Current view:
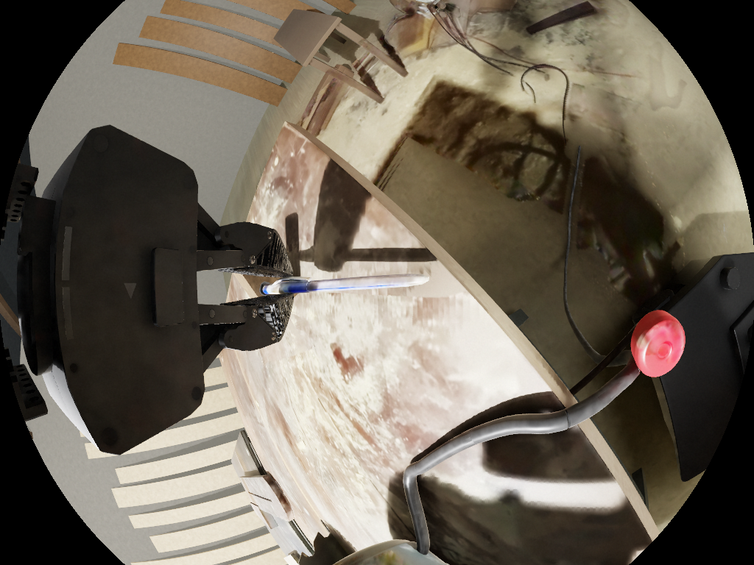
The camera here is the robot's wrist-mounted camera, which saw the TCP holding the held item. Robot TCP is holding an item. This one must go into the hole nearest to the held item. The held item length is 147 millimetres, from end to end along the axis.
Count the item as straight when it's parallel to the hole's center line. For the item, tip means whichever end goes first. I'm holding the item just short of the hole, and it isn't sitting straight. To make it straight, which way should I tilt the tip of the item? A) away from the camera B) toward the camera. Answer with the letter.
A

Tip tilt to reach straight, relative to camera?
9° away from the camera.

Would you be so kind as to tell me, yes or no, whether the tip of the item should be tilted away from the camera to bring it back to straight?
Yes
